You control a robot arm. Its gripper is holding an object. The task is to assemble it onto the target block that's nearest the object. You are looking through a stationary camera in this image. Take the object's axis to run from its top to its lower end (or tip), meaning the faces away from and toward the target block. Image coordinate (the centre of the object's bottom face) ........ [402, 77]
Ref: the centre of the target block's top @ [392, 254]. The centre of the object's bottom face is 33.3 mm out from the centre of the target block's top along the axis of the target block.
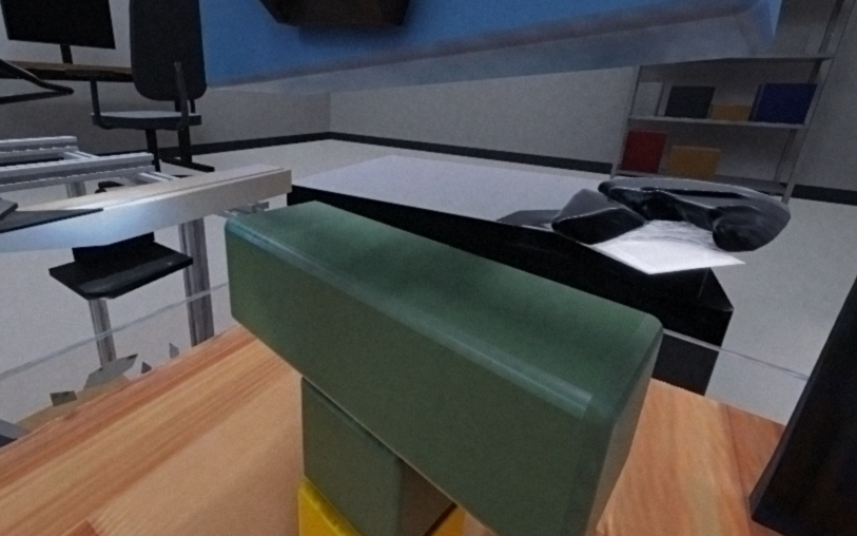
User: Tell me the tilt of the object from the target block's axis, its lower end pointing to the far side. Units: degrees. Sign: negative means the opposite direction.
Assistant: -5
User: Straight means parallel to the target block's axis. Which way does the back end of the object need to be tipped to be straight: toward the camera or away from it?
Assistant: The back end needs to be tipped toward the camera.
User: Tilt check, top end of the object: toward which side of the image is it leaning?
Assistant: Left
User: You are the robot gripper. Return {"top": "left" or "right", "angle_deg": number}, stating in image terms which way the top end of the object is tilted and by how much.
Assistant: {"top": "left", "angle_deg": 3}
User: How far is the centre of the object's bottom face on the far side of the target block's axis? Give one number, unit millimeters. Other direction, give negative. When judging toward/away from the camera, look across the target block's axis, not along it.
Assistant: -2
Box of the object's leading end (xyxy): [204, 7, 770, 95]
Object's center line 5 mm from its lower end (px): [402, 45]
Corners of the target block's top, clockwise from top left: [219, 217], [316, 198], [668, 314], [609, 416]
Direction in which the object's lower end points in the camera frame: [0.00, 0.97, 0.23]
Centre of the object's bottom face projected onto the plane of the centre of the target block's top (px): [391, 258]
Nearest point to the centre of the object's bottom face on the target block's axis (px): [403, 77]
